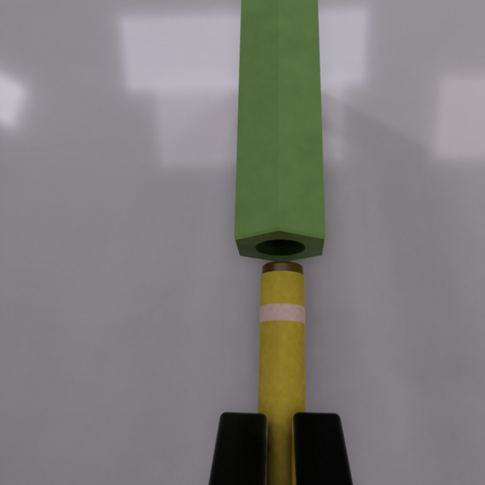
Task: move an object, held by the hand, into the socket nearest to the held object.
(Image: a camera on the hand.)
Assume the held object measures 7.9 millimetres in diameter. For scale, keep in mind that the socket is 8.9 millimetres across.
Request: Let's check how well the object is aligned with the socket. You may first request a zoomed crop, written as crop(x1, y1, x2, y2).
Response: crop(160, 200, 430, 470)
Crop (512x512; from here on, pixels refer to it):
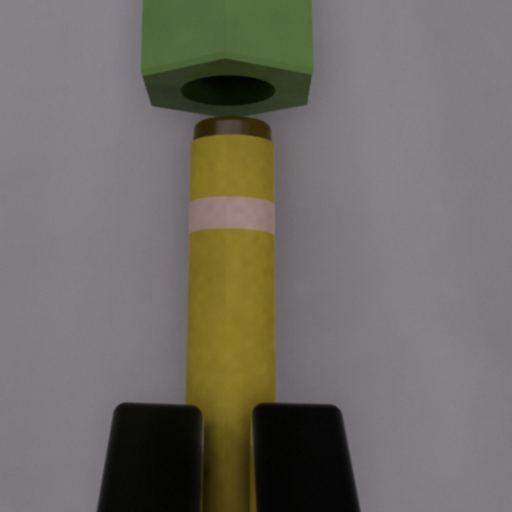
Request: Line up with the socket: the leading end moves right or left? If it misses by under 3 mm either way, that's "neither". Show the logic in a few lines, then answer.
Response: Leading end at (232, 125), socket at (227, 91)
Gap along the axis ≈ 2.7 mm
Pushed straight in, it lands at (232, 98)
Its miss has a component of 4.5 px right
Scale that way ≈ 10.55 px/mm
Offset = 4.5 / 10.55 = 0.4 mm
Answer: neither
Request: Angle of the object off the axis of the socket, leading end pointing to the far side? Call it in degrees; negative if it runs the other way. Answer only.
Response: -1
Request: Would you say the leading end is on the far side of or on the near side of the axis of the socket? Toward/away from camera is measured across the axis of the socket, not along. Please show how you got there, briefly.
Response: Leading end at (232, 125), socket at (227, 91)
Gap along the axis ≈ 2.7 mm
Pushed straight in, it lands at (232, 98)
Its miss has a component of 7.3 px to the far side
Scale that way ≈ 3.34 px/mm
Offset = 7.3 / 3.34 = 2.2 mm
Answer: Far side
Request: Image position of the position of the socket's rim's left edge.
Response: (180, 91)
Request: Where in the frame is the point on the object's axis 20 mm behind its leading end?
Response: (231, 342)
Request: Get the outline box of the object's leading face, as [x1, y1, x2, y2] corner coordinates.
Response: [193, 114, 271, 135]
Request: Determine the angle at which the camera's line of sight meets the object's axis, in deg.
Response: 75
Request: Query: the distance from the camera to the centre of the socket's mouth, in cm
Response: 9.3 cm
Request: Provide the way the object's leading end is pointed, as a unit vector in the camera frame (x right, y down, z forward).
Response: [0.03, -0.95, 0.31]
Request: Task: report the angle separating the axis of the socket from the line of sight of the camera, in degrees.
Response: 71
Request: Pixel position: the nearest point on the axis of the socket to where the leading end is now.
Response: (227, 118)
